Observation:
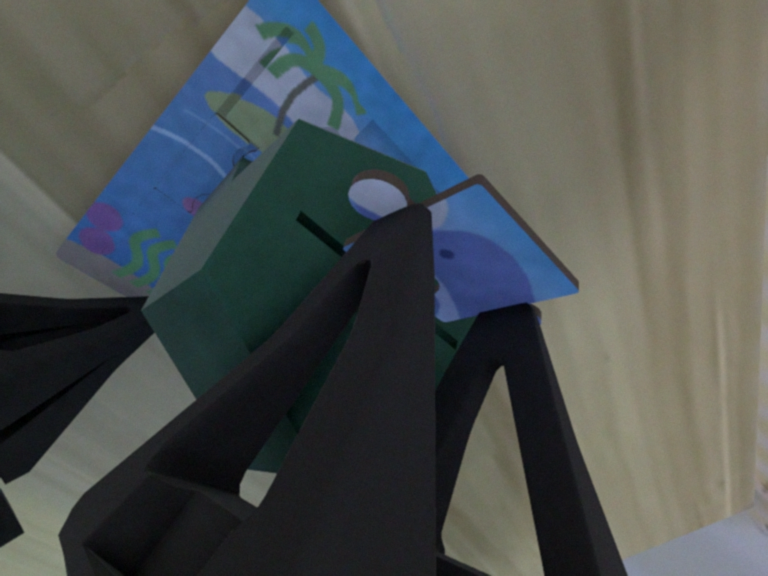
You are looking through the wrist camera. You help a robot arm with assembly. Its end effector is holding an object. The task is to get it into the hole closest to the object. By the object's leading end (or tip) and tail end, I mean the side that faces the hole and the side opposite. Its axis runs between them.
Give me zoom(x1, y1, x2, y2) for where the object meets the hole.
zoom(180, 70, 590, 480)
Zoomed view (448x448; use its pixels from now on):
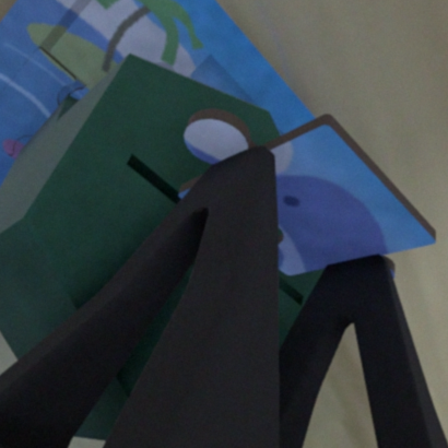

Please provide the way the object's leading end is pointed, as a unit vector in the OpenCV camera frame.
[-0.69, 0.23, 0.69]

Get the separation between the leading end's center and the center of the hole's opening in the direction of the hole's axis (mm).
7

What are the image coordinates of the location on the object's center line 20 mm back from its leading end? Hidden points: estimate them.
(304, 213)

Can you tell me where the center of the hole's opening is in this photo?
(227, 239)

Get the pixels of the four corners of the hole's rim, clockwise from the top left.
(132, 153), (303, 296), (301, 306), (126, 164)

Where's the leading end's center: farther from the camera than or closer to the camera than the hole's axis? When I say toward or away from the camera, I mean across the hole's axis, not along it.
Closer

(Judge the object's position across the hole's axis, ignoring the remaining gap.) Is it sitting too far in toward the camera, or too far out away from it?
Too far in toward the camera

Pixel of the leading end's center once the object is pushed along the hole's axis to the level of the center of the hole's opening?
(219, 241)

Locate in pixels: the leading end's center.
(238, 234)

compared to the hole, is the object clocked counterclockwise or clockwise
counterclockwise

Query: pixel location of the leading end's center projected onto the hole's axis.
(247, 232)
